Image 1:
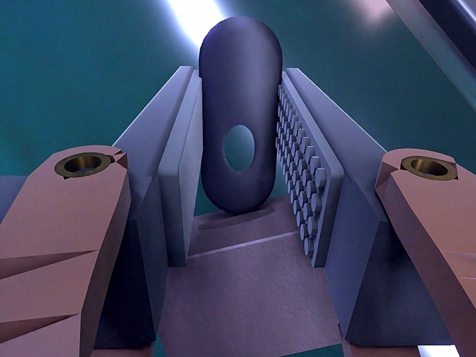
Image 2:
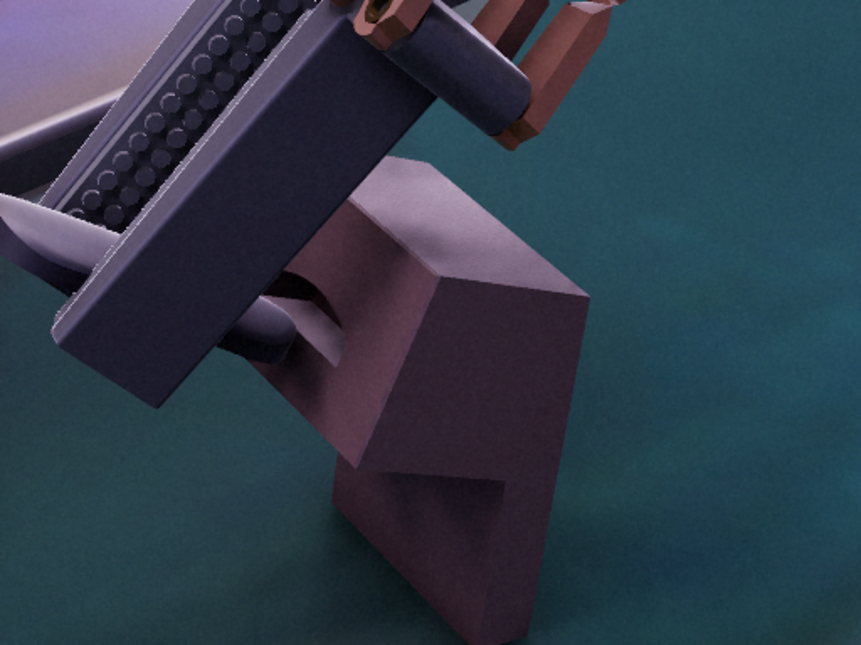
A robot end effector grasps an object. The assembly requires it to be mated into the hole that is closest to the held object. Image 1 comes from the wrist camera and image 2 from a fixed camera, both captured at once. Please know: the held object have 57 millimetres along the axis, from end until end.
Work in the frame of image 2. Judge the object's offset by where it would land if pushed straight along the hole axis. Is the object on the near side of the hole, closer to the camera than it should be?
No

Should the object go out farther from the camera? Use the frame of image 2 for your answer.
No

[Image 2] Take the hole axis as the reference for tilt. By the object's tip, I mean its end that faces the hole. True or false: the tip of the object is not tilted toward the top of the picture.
True

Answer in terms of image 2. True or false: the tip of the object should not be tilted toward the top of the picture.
False

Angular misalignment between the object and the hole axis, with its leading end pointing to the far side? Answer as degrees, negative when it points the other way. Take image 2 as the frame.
-10
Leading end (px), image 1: [237, 211]
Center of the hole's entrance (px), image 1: [236, 220]
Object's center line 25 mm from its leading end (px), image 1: [239, 134]
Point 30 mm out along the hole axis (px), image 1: [211, 124]
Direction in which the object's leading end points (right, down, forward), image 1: [-0.02, 0.95, 0.32]
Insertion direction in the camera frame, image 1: [0.24, 0.95, 0.19]
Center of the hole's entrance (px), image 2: [306, 308]
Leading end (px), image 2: [287, 333]
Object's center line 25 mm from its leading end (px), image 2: [158, 283]
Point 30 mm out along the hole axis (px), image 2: [158, 290]
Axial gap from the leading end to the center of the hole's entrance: 1.1 mm
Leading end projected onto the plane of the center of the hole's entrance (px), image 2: [292, 334]
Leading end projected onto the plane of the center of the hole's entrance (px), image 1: [238, 214]
